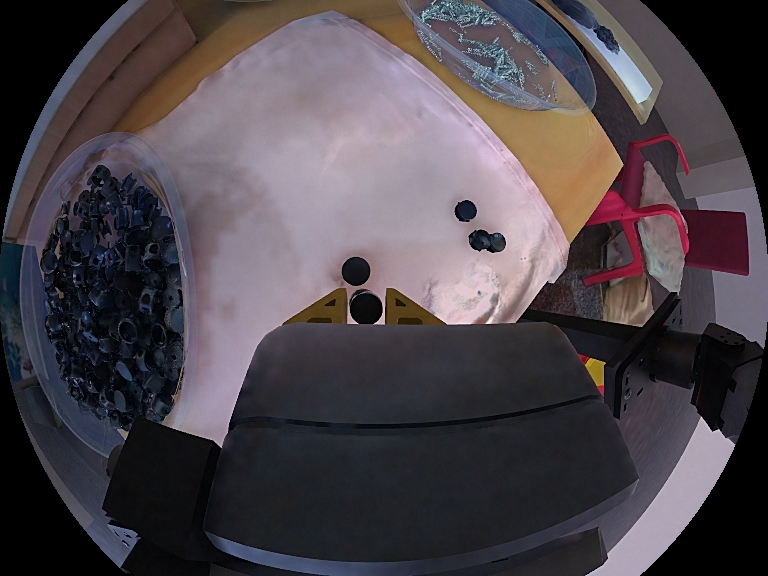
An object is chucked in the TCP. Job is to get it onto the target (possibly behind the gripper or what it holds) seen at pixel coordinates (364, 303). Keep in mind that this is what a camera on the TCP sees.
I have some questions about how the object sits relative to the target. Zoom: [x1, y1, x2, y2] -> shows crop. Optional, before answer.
[310, 270, 410, 370]
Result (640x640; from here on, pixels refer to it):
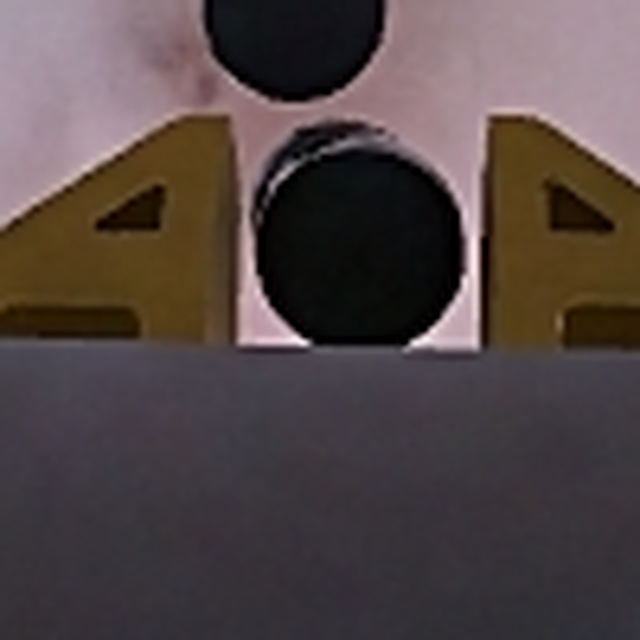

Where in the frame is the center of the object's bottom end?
[358, 228]

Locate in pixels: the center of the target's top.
[345, 216]

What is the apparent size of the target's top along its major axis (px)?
187 px

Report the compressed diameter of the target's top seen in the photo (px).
184 px

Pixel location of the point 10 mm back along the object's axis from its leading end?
[360, 254]

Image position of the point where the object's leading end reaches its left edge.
[258, 228]

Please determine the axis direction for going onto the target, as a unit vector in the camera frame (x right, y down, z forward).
[-0.15, -0.03, 0.99]

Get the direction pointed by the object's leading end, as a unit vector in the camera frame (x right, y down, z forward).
[-0.08, -0.13, 0.99]

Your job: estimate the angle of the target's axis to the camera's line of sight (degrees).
6.9°

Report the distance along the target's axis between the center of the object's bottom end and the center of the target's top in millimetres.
Hard to tell when looking along the axis: roughly 0 to 11 mm. A side view would settle it.

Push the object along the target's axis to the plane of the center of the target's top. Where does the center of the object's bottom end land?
[349, 219]

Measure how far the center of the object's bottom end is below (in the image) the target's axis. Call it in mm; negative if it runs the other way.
+0.2
